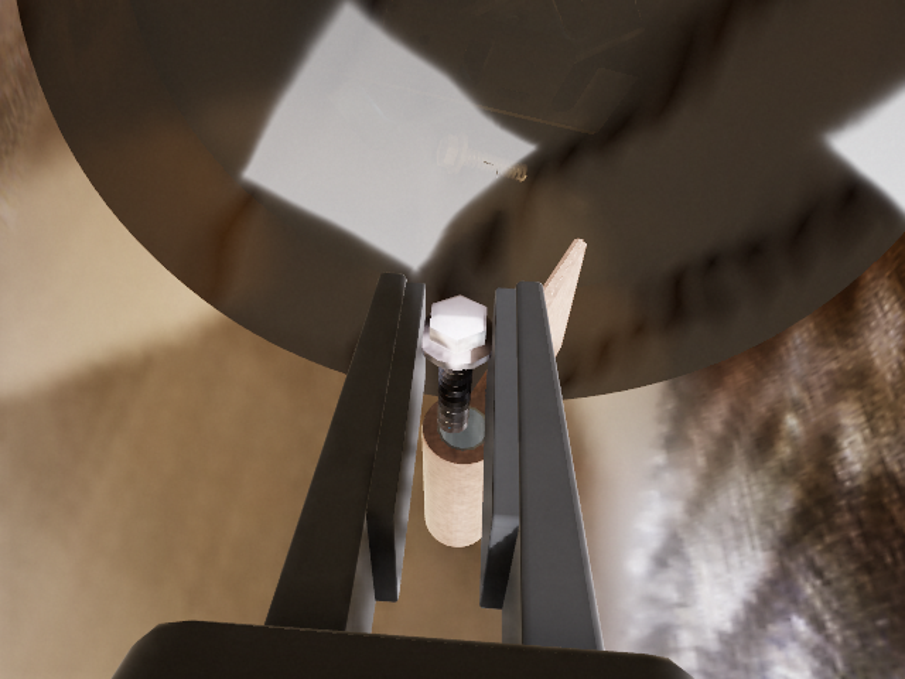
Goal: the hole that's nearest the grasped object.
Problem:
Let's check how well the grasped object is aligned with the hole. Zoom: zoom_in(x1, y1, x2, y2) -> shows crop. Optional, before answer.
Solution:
zoom_in(360, 310, 550, 500)
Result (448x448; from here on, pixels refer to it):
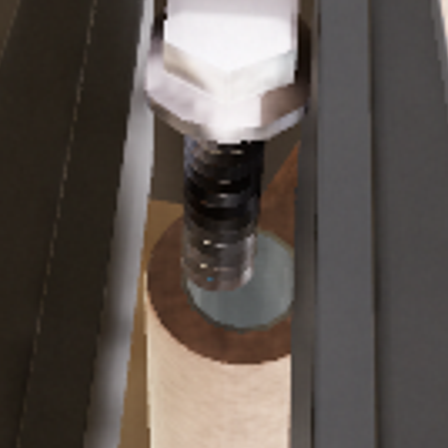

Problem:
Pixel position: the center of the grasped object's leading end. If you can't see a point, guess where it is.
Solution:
(218, 267)

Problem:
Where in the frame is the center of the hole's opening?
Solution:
(242, 278)

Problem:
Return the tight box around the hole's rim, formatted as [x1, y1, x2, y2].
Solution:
[188, 231, 297, 327]

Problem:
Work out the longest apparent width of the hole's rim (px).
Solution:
111 px

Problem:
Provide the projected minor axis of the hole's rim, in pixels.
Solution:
95 px

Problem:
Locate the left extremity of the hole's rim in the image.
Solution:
(187, 275)

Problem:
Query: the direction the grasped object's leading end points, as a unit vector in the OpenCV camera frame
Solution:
[-0.03, 0.68, 0.73]

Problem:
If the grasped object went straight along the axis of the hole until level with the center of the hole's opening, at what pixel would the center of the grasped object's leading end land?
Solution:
(217, 282)

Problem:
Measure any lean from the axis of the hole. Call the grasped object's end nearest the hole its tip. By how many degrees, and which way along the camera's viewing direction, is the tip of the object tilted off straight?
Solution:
5° toward the camera

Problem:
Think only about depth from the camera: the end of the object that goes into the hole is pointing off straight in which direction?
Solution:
Toward the camera

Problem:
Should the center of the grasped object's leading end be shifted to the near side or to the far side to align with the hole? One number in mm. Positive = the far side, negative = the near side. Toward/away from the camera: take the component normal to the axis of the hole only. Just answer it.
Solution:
0.5

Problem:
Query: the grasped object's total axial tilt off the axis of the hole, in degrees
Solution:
5°
